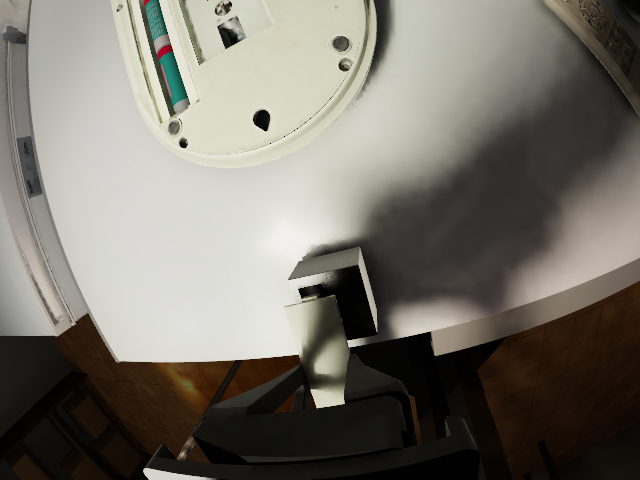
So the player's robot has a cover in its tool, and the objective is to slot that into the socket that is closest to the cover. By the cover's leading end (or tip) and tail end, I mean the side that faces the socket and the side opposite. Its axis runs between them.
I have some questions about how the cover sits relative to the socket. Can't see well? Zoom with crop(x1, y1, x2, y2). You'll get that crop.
crop(260, 240, 360, 340)
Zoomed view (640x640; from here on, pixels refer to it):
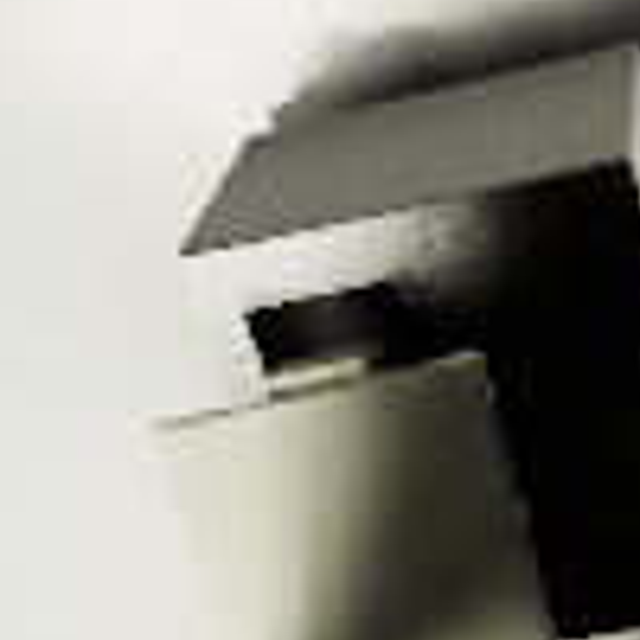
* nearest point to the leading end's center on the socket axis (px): (332, 348)
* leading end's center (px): (334, 367)
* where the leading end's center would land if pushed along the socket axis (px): (336, 362)
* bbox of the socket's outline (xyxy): [241, 279, 428, 404]
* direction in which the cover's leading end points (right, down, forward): [0.10, -0.09, 0.99]
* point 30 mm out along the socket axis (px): (264, 524)
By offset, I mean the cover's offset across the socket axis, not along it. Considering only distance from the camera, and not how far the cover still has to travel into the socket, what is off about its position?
It is too far from the camera
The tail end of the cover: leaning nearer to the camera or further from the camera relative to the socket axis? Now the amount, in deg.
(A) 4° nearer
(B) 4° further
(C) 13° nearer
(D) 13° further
C
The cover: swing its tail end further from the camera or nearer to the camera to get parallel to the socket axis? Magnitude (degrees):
13° further
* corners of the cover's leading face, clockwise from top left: (280, 360), (379, 337), (389, 374), (290, 396)
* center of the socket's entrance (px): (334, 343)
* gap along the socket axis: 1 mm
